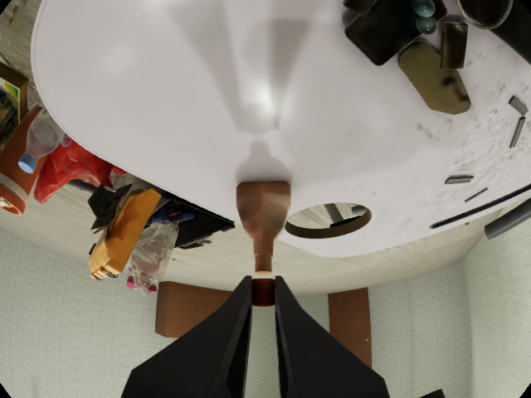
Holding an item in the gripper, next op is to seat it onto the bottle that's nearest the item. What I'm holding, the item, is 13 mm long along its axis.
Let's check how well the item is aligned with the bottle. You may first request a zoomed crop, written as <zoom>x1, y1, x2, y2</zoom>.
<zoom>210, 230, 310, 330</zoom>
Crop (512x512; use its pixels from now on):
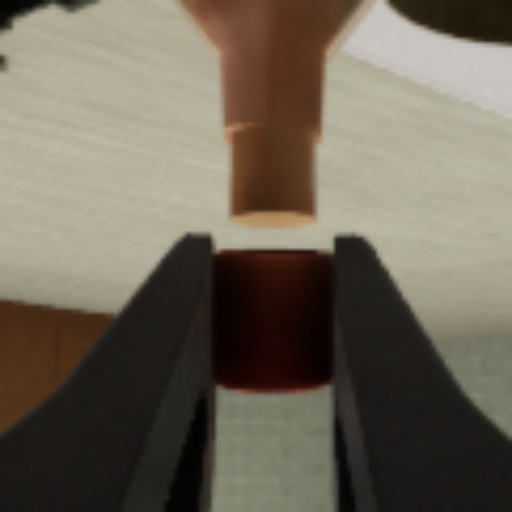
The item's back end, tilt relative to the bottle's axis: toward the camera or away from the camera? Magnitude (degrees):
12° away
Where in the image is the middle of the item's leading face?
x=273, y=251
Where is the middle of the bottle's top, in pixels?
x=273, y=220
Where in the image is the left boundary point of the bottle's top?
x=229, y=220
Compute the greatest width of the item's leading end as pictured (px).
131
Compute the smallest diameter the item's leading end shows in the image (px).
6
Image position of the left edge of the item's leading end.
x=208, y=250
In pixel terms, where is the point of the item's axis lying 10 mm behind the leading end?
x=273, y=352
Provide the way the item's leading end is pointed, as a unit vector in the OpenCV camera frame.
[0.00, -0.95, 0.31]
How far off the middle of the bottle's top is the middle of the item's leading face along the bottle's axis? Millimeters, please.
4.9 mm
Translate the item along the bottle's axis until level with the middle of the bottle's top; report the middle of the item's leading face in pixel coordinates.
x=273, y=202
